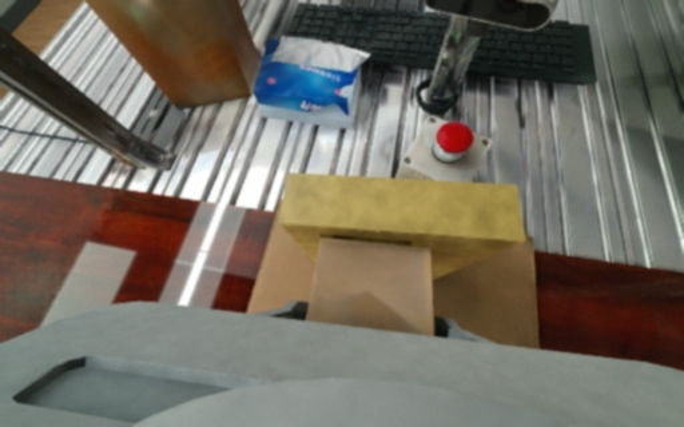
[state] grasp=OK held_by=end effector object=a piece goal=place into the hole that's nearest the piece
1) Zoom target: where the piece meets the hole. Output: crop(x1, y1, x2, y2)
crop(270, 180, 480, 390)
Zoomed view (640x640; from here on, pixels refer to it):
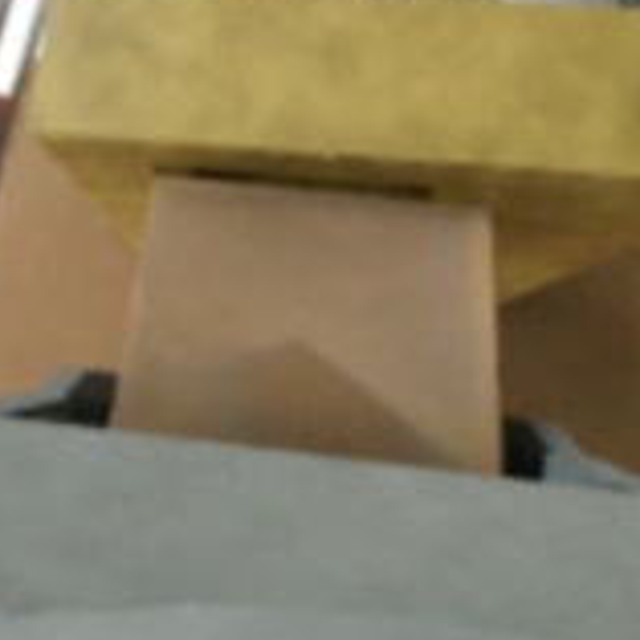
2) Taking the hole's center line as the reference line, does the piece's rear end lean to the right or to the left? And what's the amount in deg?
Left, 0.9 deg
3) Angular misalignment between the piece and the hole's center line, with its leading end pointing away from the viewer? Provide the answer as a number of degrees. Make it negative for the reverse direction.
8.0
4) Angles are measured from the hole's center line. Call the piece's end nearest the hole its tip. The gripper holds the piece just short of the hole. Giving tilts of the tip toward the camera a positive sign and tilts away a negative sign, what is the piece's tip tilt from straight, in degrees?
-8.0°
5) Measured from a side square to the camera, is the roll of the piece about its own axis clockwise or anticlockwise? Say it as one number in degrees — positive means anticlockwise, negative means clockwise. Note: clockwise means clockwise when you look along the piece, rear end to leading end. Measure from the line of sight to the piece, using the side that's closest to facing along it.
-1.5
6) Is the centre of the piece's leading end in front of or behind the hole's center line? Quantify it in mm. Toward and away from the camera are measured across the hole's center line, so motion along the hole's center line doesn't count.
Hard to tell from this view: probably between 14 mm in front and 3 mm behind. I'd look again from closer, or from another side.
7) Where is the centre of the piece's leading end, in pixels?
[311, 243]
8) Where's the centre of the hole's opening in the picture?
[312, 215]
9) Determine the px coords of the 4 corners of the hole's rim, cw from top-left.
[149, 164], [496, 191], [430, 252], [186, 231]
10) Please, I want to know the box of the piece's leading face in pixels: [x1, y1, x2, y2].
[154, 172, 494, 297]
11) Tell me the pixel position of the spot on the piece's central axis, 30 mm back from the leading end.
[300, 396]
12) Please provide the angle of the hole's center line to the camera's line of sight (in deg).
77.4 deg
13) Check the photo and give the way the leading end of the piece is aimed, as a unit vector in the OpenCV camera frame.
[0.13, -0.87, 0.47]
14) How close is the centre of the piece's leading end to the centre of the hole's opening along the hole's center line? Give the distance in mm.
7 mm
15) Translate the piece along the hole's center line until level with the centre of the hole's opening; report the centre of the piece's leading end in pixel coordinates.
[313, 209]
